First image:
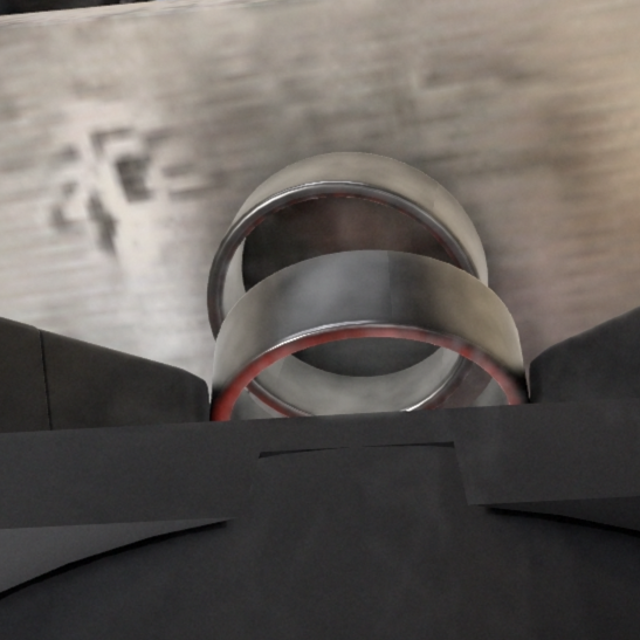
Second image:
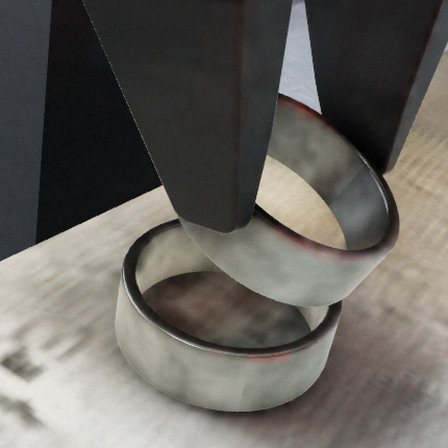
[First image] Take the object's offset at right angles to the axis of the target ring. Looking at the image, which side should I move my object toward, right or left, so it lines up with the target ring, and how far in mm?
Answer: Left, 4 mm
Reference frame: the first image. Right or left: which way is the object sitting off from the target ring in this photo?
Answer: right
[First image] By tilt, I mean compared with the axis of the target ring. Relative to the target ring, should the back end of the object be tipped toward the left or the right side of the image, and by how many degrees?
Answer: Toward the left side, 13 degrees
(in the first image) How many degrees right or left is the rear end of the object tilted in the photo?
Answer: 13° right.
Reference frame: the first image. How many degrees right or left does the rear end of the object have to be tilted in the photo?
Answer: 13° left.
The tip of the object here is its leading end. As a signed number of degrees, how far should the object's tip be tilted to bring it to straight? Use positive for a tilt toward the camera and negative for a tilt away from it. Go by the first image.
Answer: -17°
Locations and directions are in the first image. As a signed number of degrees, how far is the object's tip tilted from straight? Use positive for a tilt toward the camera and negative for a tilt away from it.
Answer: +17°
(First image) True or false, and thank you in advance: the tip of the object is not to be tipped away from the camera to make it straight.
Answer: False
